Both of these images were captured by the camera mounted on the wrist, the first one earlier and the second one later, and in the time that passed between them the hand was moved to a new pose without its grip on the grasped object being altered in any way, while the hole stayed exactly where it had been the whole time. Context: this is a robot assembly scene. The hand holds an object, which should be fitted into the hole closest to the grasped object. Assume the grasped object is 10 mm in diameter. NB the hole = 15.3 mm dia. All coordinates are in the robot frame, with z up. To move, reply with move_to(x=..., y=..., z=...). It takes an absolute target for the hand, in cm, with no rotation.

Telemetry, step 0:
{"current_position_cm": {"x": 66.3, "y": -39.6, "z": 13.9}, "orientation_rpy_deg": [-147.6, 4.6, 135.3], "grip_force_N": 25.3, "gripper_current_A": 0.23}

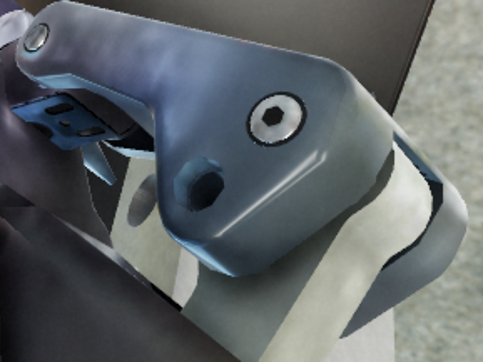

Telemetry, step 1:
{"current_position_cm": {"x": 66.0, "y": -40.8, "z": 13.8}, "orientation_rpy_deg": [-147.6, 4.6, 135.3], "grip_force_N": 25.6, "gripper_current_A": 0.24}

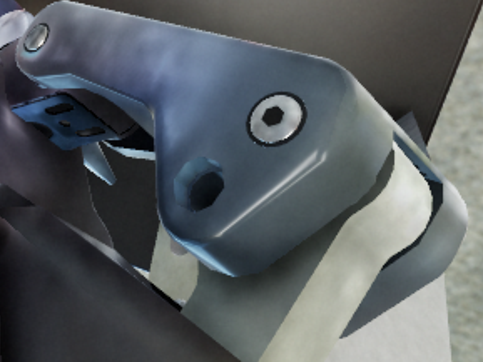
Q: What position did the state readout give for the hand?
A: {"x": 66.0, "y": -40.8, "z": 13.8}
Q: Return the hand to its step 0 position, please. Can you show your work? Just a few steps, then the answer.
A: Now at {"x": 66.0, "y": -40.8, "z": 13.8}
Move by {"x": 0.3, "y": 1.2, "z": 0.1}
x: 66.0 + 0.3 = 66.3
y: -40.8 + 1.2 = -39.6
z: 13.8 + 0.1 = 13.9
=> move_to(x=66.3, y=-39.6, z=13.9)
